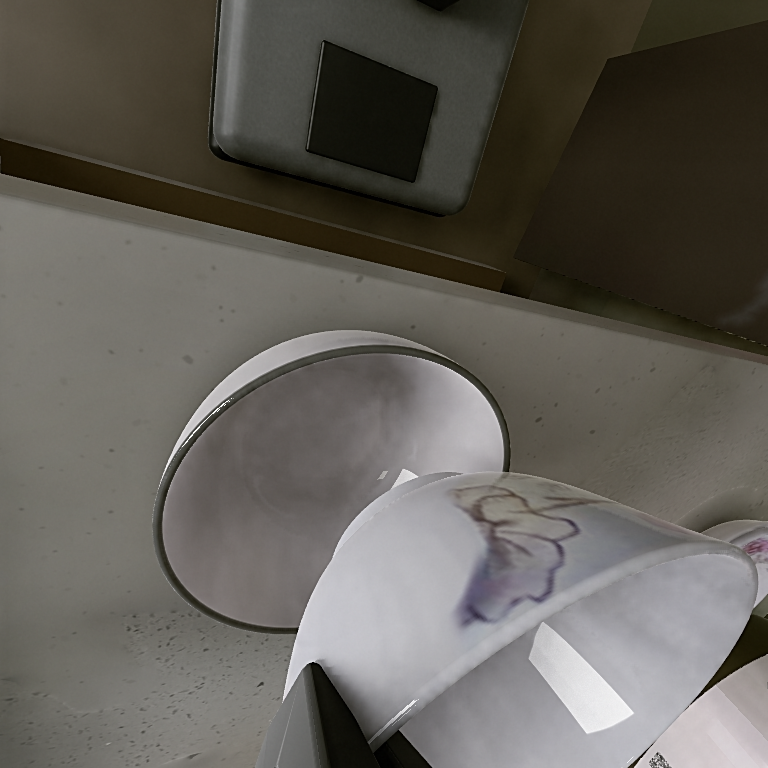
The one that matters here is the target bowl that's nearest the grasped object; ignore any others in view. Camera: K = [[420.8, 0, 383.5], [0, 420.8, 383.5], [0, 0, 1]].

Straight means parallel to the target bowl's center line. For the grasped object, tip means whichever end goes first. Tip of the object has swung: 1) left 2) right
1
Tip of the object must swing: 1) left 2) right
2
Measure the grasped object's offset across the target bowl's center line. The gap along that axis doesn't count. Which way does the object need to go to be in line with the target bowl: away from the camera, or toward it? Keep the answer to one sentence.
It needs to go toward the camera.
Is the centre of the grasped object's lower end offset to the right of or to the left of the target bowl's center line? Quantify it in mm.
13.2 mm right
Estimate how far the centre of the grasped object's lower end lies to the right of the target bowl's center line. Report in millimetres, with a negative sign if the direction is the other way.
13.2
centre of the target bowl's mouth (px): [356, 513]
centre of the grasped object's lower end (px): [417, 545]
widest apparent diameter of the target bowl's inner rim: 361 px
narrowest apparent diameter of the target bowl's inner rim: 252 px
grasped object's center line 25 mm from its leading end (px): [459, 615]
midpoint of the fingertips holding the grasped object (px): [309, 696]
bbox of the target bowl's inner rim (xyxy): [160, 353, 506, 630]
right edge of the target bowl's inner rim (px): [505, 438]
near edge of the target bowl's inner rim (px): [284, 374]
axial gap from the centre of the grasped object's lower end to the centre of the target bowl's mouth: 8.0 mm
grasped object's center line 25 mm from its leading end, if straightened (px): [454, 617]
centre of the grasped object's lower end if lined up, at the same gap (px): [363, 533]
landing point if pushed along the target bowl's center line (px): [408, 526]
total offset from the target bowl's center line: 21.3 mm
